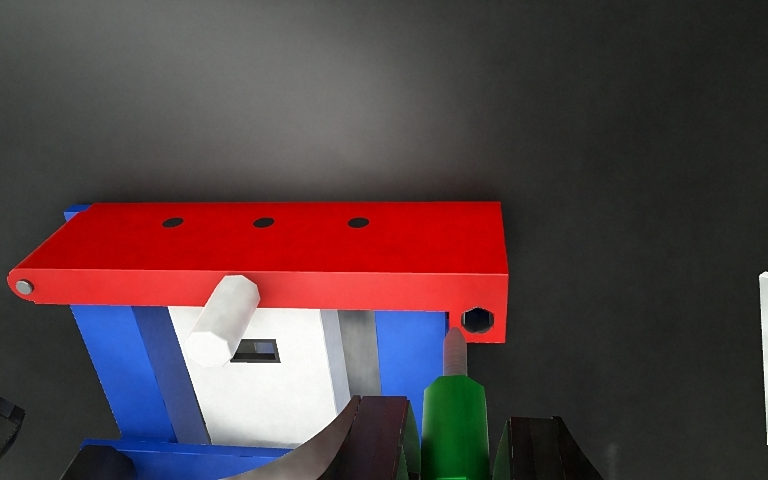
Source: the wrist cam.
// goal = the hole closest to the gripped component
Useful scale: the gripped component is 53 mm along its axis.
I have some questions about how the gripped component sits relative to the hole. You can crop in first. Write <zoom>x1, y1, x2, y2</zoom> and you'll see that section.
<zoom>360, 270, 530, 440</zoom>
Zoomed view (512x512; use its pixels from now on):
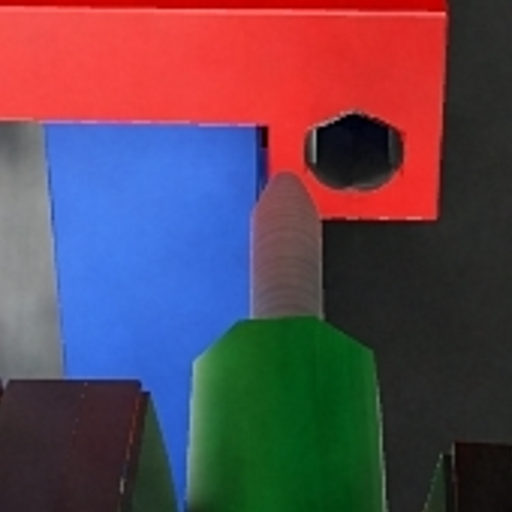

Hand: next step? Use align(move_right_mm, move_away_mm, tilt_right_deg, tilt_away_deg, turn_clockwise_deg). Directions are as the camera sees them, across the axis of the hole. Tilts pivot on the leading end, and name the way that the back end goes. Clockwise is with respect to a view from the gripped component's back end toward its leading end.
align(6.2, 2.9, -1, 0, 0)

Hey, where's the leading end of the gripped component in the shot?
[285, 181]

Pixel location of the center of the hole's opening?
[353, 154]

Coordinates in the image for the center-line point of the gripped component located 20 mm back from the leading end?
[286, 340]

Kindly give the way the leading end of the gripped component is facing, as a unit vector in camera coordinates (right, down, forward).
[0.10, -0.51, 0.85]

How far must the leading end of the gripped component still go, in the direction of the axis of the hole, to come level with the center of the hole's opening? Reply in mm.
7.6 mm

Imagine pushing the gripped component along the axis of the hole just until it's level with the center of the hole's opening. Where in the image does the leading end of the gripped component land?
[286, 129]

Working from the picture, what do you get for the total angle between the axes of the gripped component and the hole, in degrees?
1
